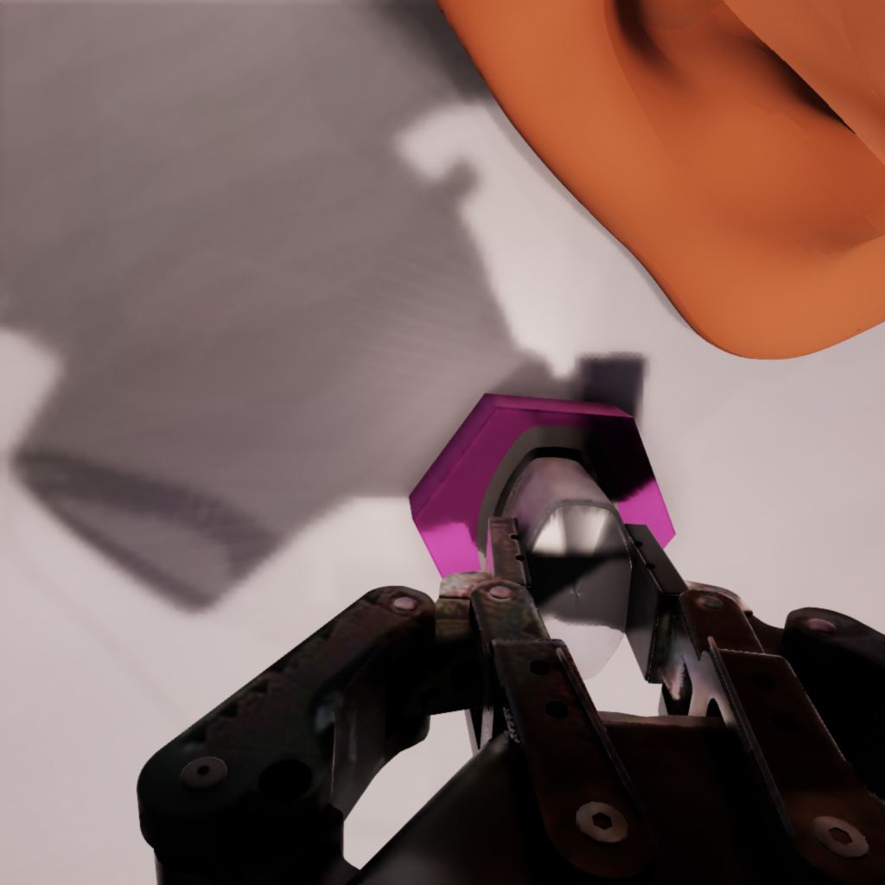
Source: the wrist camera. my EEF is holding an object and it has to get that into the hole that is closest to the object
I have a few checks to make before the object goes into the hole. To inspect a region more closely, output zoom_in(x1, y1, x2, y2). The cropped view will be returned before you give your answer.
zoom_in(400, 390, 690, 680)
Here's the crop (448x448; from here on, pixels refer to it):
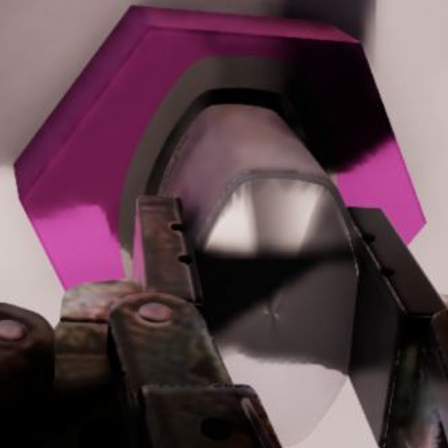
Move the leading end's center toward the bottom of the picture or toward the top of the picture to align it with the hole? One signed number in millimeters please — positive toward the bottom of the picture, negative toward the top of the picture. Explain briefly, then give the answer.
Leading end at (229, 220), hole at (228, 212)
Gap along the axis ≈ 6.6 mm
Pushed straight in, it lands at (221, 207)
Its miss has a component of 5.1 px toward the top of the picture
Scale that way ≈ 4.6 px/mm
Offset = 5.1 / 4.6 = 1.1 mm
So: 1.1
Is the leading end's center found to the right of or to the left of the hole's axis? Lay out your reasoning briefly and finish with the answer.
Leading end at (229, 220), hole at (228, 212)
Gap along the axis ≈ 6.6 mm
Pushed straight in, it lands at (221, 207)
Its miss has a component of 7.8 px left
Scale that way ≈ 4.86 px/mm
Offset = 7.8 / 4.86 = 1.6 mm
So: left
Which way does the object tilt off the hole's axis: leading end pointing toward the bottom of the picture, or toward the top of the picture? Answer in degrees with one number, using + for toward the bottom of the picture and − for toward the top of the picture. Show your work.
Leading end at (229, 220)
30 mm back along its center line: (254, 277)
If it were straight, that would be at (275, 291)
The difference has a component of 14.8 px toward the top of the picture
At about 5.45 px/mm, that's 14.8 / 5.45 = 2.7 mm
Its tail end leans asin(2.7 / 30) = 5° that way, so its leading end points toward the bottom of the picture
So: 5
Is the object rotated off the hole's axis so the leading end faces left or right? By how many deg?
7° right
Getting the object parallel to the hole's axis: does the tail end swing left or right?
right
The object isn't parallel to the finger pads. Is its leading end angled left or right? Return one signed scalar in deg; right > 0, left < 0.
0
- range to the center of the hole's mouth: 21.1 cm
